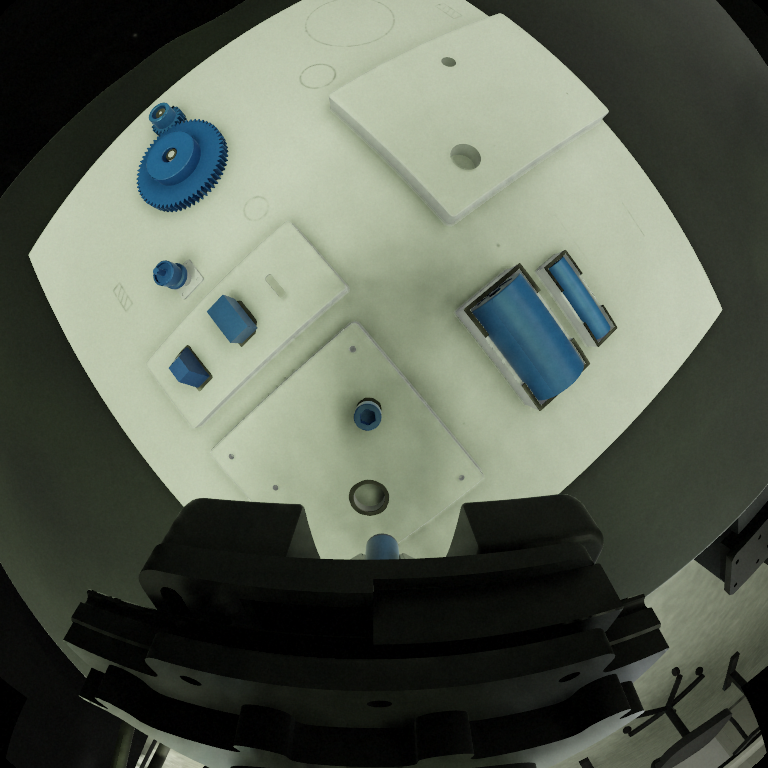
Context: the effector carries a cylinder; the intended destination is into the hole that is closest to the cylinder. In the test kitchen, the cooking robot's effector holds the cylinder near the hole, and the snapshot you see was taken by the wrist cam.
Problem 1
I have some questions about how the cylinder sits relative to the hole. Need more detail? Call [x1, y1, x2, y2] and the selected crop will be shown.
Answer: [320, 460, 460, 600]
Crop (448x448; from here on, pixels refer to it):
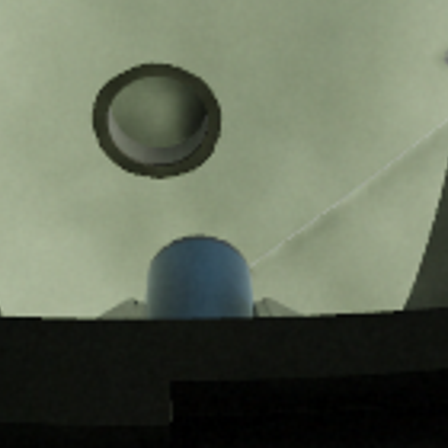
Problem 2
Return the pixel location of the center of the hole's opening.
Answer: (157, 122)
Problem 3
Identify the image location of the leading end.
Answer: (198, 279)
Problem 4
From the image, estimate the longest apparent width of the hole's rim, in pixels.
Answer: 101
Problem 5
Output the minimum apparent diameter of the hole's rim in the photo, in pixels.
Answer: 90
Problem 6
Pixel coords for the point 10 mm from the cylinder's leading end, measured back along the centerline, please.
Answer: (199, 308)
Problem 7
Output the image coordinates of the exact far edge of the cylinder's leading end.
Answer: (197, 324)
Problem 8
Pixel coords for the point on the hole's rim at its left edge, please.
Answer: (107, 120)
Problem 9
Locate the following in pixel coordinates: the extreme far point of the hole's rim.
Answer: (157, 166)
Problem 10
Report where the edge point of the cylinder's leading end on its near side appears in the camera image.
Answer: (200, 233)
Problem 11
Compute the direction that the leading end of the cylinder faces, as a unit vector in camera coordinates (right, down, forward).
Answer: [-0.01, -0.02, 1.00]
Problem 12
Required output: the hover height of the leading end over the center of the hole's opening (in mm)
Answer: 24.3
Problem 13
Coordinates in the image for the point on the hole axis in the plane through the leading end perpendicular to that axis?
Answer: (153, 187)
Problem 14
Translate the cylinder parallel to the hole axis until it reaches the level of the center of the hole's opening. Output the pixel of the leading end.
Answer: (197, 207)
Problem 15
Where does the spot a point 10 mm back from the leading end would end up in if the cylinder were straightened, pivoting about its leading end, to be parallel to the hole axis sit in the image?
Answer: (199, 314)
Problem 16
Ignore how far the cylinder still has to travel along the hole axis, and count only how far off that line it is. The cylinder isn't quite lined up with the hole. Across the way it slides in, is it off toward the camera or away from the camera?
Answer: away
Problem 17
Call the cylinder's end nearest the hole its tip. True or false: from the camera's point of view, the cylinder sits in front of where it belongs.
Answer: False
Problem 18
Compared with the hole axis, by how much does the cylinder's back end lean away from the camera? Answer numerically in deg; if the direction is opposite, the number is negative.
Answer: -5
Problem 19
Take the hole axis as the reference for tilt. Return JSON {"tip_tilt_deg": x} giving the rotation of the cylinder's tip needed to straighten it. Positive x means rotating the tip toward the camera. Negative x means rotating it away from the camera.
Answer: {"tip_tilt_deg": 5}
